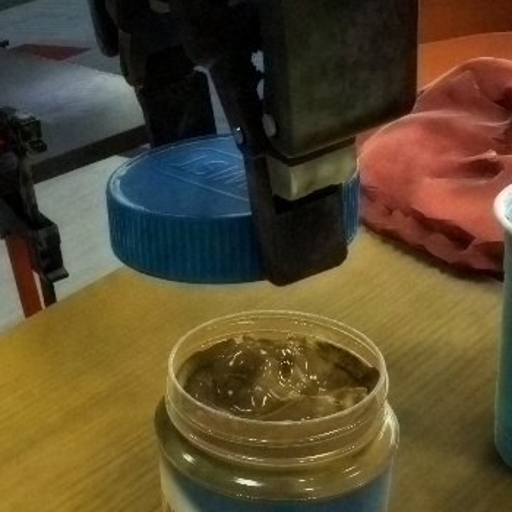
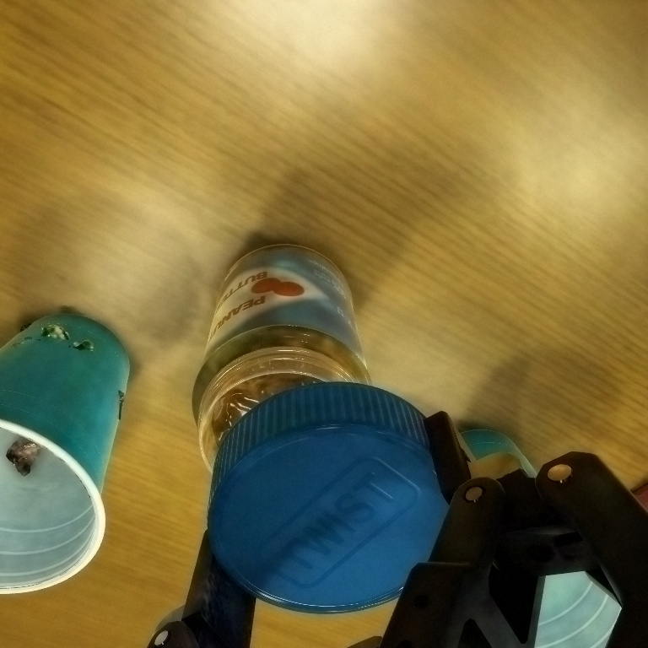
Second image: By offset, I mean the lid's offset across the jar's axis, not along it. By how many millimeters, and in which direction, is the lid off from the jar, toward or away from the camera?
14.1 mm toward the camera

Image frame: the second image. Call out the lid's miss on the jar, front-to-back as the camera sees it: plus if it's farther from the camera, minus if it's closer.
-14.1 mm

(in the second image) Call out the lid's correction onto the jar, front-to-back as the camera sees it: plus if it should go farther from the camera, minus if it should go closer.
+14.1 mm

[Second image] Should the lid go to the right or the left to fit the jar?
It should go to the left.
